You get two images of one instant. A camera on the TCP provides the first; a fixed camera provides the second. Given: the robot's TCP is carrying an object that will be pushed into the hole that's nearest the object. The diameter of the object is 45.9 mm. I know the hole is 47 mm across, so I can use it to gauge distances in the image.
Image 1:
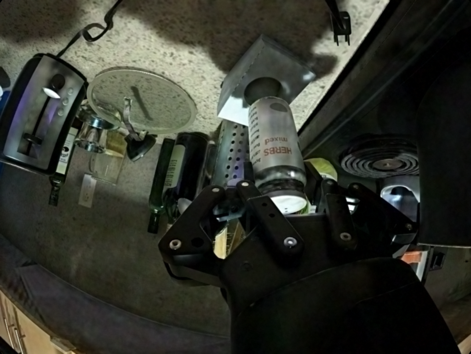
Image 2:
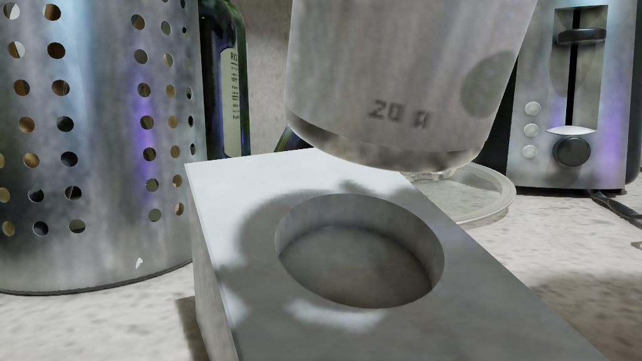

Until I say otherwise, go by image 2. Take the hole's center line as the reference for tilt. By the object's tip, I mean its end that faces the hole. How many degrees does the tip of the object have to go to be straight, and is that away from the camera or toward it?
4.6°, away from the camera
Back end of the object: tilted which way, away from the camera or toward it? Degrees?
Away from the camera, 4.6°
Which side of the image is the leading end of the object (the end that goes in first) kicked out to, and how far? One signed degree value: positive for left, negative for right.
2.1°
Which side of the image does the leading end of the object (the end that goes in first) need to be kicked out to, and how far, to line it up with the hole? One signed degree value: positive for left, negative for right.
-2.1°
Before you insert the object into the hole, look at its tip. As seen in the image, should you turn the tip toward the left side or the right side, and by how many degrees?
The right side, 2.1 degrees
